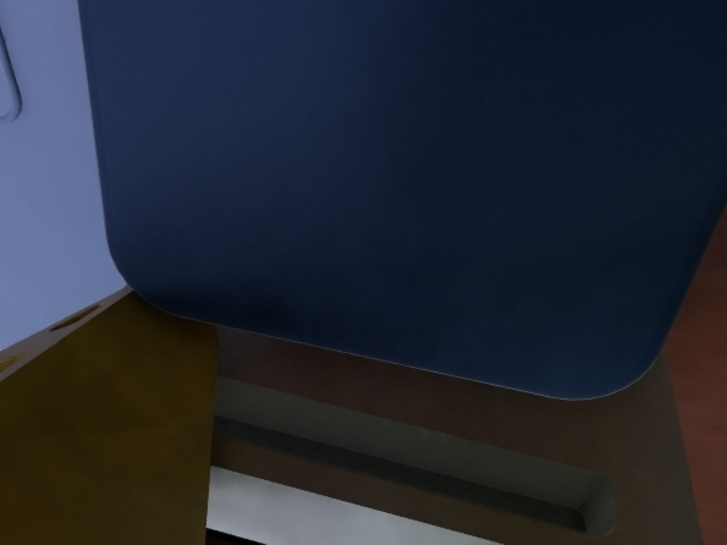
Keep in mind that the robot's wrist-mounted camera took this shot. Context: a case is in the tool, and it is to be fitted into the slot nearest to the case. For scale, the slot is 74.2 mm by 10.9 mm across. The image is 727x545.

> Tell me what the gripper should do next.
Swing the case's back end 11.9° closer to the camera, pivoting on its leading end. Move the case 6.5 mm right and 2.1 mm closer to the camera. Then push it straight in.
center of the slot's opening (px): (389, 448)
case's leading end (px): (366, 341)
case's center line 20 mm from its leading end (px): (383, 216)
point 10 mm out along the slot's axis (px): (397, 415)
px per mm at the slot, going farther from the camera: 5.5
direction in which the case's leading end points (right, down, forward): [-0.12, 0.86, 0.49]
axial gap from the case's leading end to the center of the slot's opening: 23.1 mm
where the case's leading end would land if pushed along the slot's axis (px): (353, 430)
